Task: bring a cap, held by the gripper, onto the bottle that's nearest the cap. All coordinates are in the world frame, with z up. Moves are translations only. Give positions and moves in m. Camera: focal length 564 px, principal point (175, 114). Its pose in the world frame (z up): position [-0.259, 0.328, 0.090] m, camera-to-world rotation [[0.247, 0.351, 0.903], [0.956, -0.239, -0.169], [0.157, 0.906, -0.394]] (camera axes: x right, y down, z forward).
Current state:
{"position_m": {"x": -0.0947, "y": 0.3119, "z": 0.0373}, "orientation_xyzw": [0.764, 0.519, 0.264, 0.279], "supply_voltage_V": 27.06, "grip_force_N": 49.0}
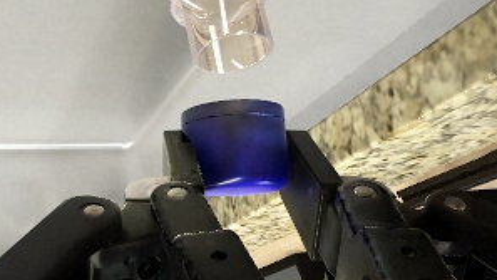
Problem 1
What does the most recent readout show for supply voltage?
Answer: 27.06 V
